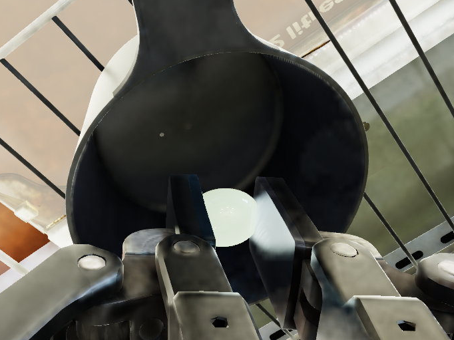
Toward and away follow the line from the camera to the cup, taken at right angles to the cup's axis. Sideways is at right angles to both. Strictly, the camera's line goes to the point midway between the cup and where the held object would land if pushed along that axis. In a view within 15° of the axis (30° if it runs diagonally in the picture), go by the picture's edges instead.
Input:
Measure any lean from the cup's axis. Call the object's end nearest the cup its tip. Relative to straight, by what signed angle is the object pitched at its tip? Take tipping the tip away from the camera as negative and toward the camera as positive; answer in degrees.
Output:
+4°
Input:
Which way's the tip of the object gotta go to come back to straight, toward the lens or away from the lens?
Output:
Away
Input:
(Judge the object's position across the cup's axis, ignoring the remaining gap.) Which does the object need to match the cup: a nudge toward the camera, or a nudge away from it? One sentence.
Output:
It needs a nudge away from the camera.
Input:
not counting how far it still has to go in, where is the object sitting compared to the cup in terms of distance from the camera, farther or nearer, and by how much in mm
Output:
nearer, 1 mm
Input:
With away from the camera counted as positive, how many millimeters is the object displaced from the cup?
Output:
-1 mm
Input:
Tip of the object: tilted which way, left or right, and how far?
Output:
11° to the right
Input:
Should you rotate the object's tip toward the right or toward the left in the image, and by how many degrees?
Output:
Toward the left, 11°
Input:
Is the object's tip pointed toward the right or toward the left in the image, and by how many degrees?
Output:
Toward the right, 11°
